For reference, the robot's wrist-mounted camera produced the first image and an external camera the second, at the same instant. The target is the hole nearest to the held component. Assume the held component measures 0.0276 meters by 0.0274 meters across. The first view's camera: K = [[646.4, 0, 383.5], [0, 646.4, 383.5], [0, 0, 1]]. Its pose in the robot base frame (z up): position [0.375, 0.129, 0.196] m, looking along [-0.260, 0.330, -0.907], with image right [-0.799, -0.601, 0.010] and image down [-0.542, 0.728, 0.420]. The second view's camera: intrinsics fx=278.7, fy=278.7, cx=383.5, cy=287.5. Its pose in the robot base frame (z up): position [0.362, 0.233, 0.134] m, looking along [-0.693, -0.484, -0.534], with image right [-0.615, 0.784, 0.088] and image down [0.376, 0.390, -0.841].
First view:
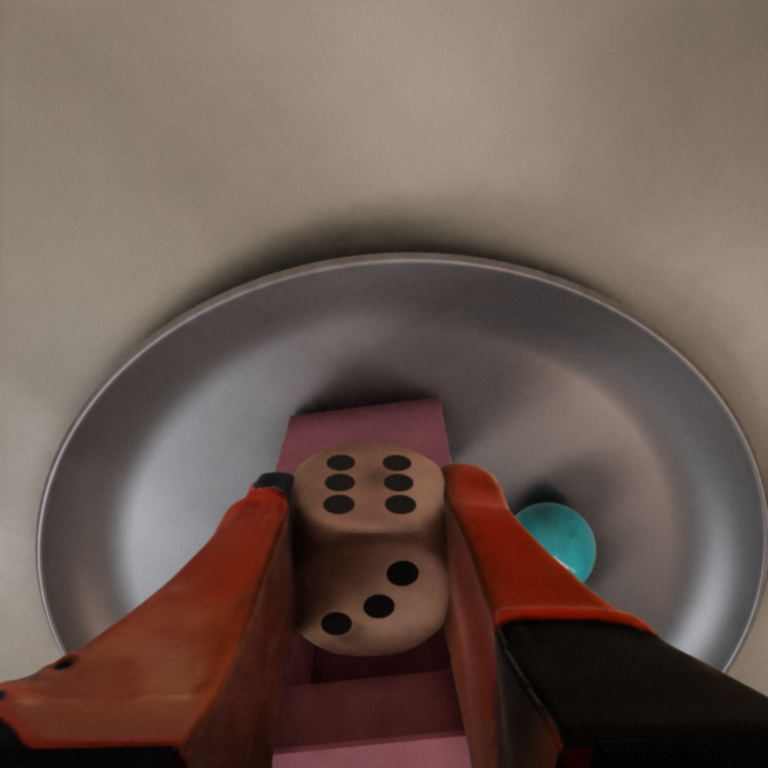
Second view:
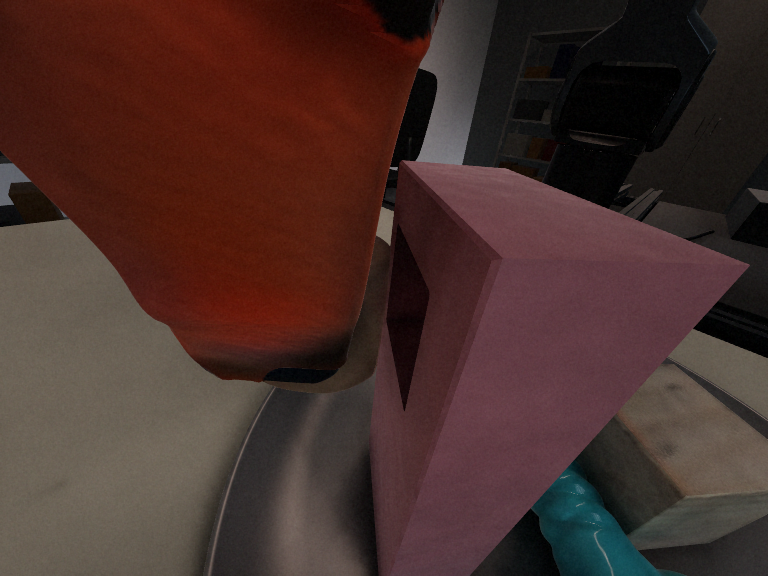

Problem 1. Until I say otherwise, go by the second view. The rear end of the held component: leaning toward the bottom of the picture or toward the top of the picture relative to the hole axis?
up

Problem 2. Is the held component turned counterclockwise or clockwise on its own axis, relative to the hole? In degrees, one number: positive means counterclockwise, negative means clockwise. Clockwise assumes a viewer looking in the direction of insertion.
+1.5

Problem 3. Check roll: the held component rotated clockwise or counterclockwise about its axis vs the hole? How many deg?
1.5° counterclockwise

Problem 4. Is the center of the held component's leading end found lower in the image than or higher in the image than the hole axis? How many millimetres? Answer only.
0 mm

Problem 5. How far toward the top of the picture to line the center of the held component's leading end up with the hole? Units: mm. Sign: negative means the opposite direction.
0

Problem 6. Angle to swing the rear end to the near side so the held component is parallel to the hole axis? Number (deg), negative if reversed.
+6.4

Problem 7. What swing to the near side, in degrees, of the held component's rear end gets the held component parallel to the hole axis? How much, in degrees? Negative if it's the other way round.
+6.4
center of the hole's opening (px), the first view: [368, 615]
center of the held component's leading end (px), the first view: [366, 601]
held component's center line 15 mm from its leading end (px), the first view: [368, 542]
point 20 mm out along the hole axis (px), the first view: [352, 536]
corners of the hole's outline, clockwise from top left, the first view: [302, 572], [437, 557], [451, 669], [284, 686]
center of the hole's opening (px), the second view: [400, 310]
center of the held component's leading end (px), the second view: [382, 309]
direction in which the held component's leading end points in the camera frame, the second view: [0.99, 0.13, 0.03]
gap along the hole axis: 4 mm
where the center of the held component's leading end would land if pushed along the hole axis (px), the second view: [400, 309]
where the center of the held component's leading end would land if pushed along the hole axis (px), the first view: [369, 616]
